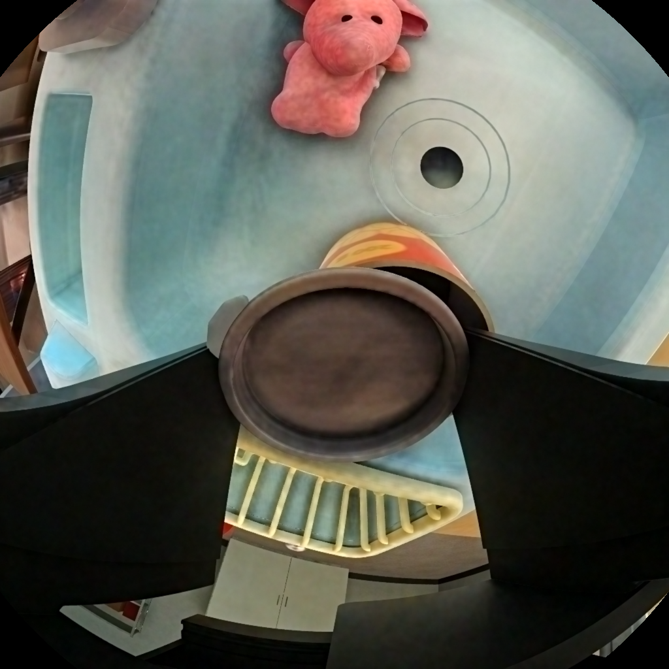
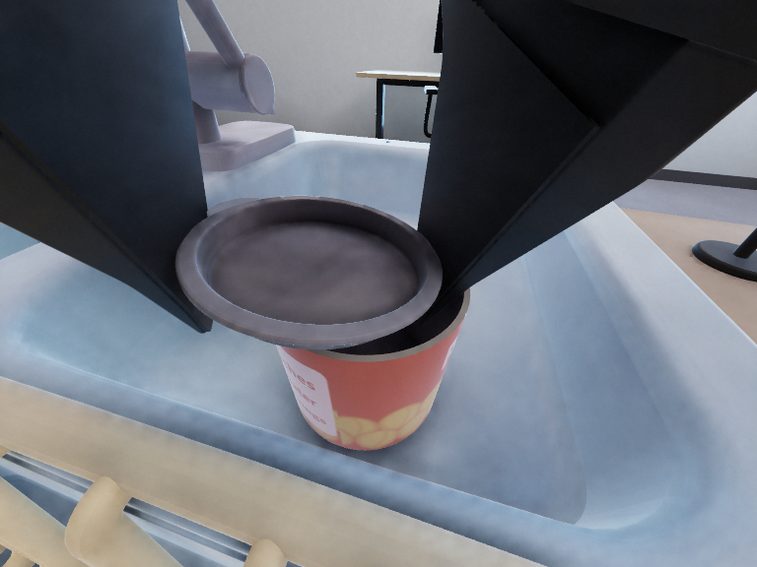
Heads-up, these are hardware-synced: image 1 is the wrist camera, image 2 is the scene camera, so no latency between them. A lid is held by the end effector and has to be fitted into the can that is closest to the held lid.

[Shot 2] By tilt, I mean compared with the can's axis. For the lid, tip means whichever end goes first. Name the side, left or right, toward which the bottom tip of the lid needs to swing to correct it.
right
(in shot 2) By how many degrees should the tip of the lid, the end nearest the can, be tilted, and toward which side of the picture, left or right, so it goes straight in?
8° to the right
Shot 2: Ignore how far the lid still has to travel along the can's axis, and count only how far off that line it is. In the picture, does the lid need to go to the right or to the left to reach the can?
It needs to go to the right.
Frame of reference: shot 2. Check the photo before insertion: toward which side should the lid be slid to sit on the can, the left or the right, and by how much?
The right, 13.1 mm
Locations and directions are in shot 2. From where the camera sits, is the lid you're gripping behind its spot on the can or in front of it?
In front
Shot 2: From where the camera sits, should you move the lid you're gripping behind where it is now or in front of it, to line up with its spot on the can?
Behind
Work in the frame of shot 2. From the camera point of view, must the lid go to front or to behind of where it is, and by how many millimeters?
To behind, 0.7 mm
